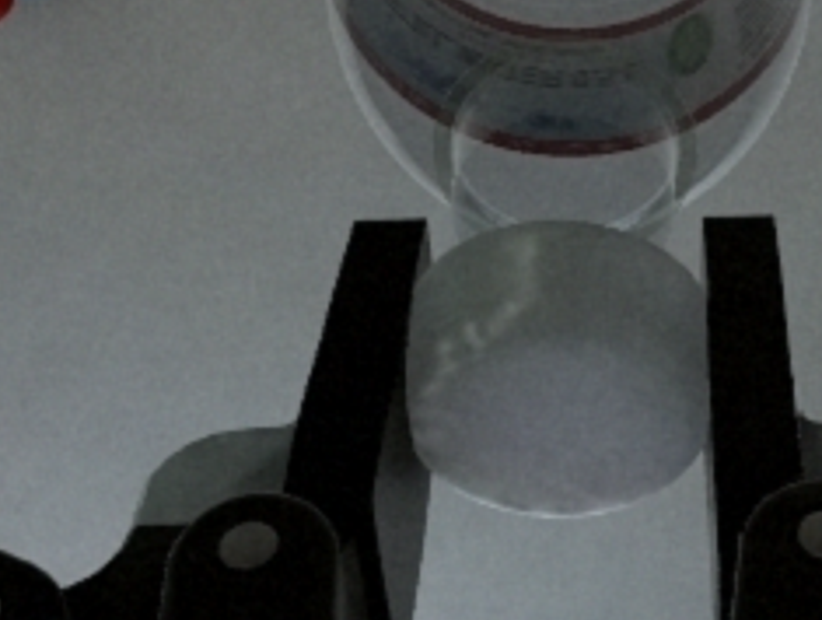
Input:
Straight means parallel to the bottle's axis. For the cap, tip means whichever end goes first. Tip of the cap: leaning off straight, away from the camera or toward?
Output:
Toward

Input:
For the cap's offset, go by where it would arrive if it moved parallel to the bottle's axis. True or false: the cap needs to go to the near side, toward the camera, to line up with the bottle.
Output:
True
